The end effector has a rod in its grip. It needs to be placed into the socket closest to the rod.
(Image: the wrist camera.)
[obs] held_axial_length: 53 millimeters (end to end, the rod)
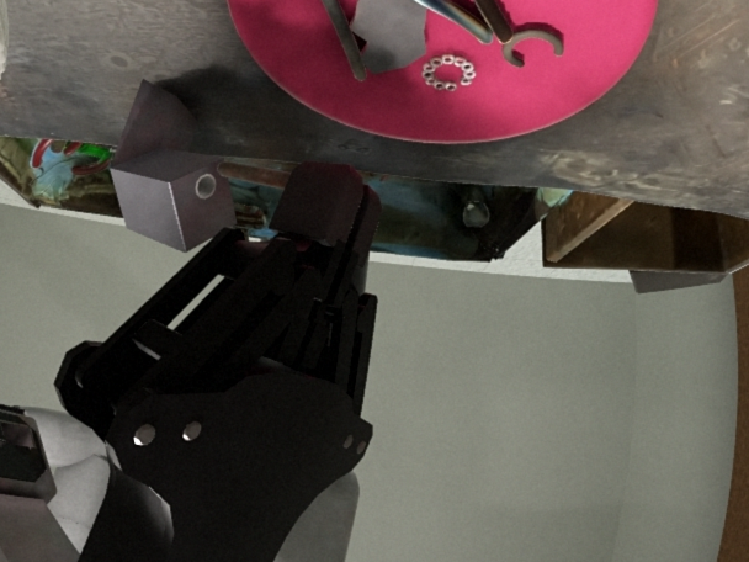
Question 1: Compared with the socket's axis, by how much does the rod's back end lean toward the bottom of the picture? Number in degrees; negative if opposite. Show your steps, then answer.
Leading end at (220, 167)
20 mm back along its center line: (264, 175)
If it were straight, that would be at (265, 175)
The difference has a component of 0.1 px toward the bottom of the picture
At about 3.43 px/mm, that's 0.1 / 3.43 = 0.0 mm
Its back end leans asin(0.0 / 20) = 0° that way
Final answer: 0
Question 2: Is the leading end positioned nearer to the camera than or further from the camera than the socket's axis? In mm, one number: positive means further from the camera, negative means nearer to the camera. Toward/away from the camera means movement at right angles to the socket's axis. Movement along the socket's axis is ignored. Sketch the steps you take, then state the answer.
Leading end at (220, 167), socket at (205, 186)
Gap along the axis ≈ 1.8 mm
Pushed straight in, it lands at (216, 167)
Its miss has a component of 6.5 px further from the camera
Scale that way ≈ 2.35 px/mm
Offset = 6.5 / 2.35 = 2.8 mm
Final answer: 2.8
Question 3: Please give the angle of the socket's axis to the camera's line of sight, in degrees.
40
